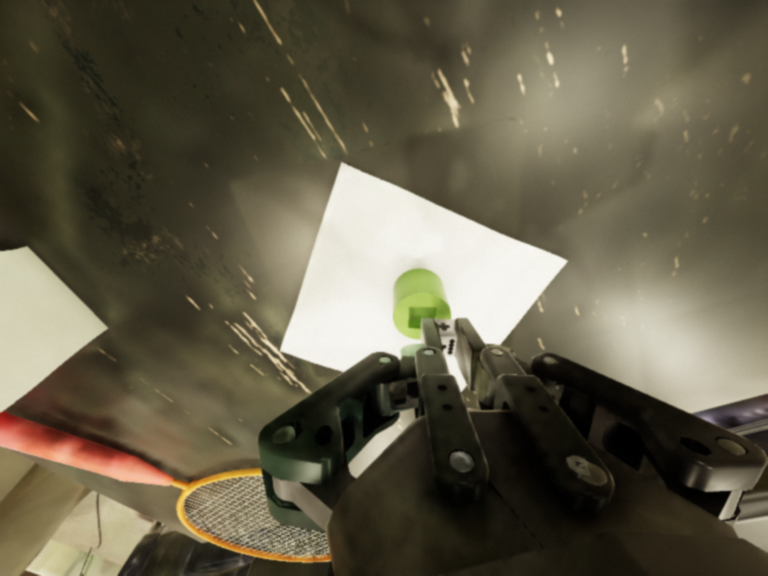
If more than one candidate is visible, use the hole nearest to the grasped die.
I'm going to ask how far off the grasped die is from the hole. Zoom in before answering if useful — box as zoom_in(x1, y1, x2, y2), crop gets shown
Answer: zoom_in(400, 270, 500, 370)
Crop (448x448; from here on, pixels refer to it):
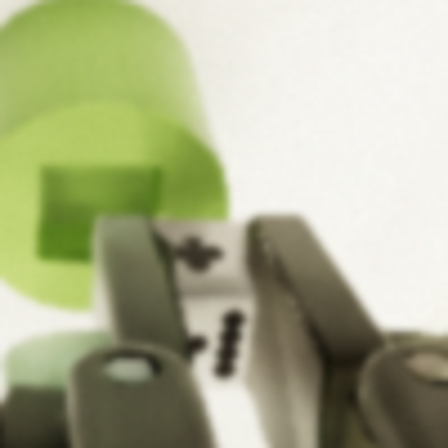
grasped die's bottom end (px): (179, 264)
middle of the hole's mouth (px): (98, 215)
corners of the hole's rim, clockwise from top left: (42, 163), (164, 166), (152, 264), (35, 261)
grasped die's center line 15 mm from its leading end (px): (196, 340)
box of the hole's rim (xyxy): [35, 163, 164, 264]
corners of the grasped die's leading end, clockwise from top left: (126, 214), (246, 217), (229, 312), (115, 308)
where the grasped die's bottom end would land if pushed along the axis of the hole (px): (165, 200)

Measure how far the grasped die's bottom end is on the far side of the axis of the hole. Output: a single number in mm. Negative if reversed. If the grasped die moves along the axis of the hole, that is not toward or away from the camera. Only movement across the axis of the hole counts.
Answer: -0.7

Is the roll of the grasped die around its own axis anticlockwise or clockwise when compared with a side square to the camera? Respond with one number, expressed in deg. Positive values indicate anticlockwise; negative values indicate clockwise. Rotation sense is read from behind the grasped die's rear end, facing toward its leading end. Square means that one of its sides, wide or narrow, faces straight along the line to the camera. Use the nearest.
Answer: -17

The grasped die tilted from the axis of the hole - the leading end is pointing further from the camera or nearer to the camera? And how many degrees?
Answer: 0 degrees
